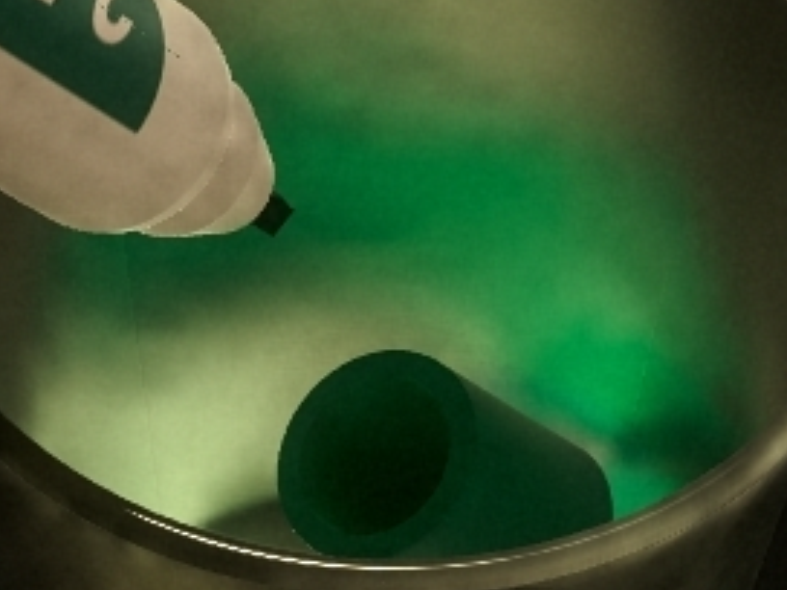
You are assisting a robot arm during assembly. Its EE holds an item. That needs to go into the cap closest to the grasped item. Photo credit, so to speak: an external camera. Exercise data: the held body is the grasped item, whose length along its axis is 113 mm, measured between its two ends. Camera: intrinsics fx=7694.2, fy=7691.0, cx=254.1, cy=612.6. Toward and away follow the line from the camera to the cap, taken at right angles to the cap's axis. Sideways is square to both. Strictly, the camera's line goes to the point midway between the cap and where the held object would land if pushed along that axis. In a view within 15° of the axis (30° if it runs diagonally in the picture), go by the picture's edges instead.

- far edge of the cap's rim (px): x=317, y=413
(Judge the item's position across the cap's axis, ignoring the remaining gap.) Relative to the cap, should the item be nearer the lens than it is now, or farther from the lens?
Farther
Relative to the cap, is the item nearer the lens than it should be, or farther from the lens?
Nearer
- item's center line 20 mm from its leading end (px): x=127, y=117
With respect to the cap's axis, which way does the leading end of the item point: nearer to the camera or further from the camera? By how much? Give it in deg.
3 degrees further
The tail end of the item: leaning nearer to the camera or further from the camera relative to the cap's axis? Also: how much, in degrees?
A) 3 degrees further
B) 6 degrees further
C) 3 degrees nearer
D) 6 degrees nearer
C
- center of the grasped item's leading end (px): x=269, y=207
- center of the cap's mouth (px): x=374, y=454
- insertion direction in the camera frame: [0.48, 0.32, 0.82]
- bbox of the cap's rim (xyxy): [299, 374, 449, 535]
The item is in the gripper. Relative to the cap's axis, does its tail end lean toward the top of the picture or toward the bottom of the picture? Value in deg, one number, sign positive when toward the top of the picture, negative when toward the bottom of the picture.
-2
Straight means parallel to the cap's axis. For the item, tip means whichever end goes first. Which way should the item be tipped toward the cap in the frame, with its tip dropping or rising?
dropping
